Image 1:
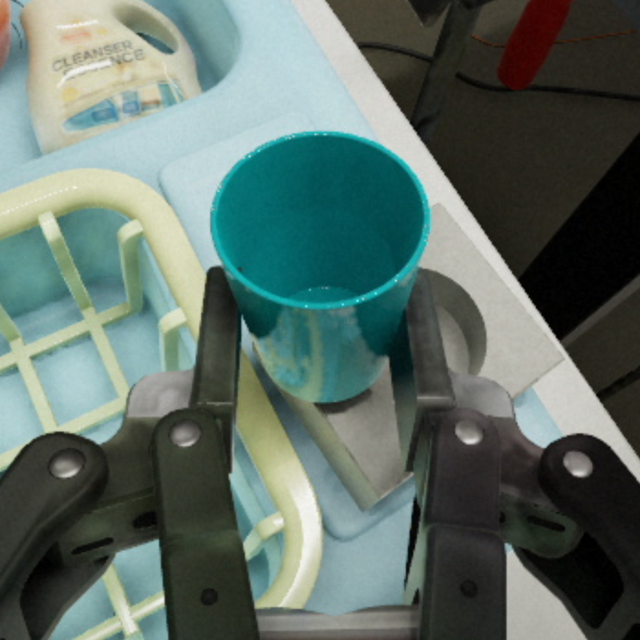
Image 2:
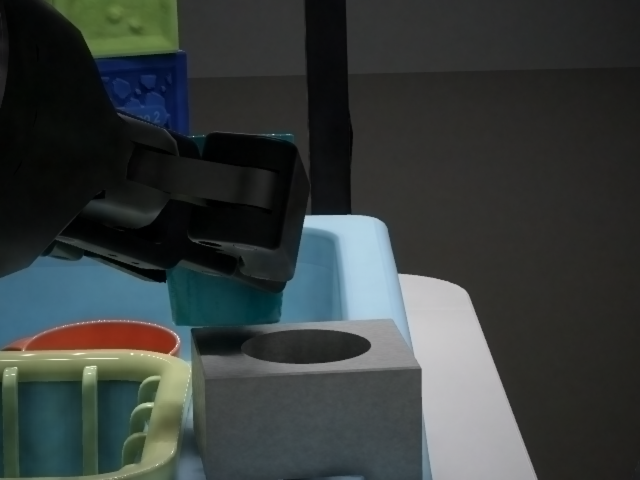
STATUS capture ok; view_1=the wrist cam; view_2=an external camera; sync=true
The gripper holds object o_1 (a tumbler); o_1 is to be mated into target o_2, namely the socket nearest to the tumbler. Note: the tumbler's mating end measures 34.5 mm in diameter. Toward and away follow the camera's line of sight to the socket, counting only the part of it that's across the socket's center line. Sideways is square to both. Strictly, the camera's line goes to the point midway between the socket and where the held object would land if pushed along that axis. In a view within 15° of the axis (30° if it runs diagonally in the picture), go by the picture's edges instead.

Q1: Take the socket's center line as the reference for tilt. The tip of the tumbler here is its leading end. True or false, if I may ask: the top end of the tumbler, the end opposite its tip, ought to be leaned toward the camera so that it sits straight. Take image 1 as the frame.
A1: True

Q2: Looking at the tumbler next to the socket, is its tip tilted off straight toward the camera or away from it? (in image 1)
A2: Its tip is tilted off toward the camera.

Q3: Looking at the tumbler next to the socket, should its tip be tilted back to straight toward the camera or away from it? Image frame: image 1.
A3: Its tip should be tilted back away from the camera.

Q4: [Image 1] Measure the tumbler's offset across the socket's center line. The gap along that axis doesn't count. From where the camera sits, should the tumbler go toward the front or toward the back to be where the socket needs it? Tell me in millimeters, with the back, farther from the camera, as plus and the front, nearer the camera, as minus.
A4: +14 mm

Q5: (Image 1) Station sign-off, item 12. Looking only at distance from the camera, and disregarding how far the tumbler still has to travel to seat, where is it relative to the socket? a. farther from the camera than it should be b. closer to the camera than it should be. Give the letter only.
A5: b

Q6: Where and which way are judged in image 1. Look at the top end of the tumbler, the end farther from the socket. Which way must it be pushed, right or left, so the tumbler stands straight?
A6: Right

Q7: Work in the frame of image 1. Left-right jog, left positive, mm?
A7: -19 mm

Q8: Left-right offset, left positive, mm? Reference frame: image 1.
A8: 19 mm

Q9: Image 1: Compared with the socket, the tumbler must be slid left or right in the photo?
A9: Right
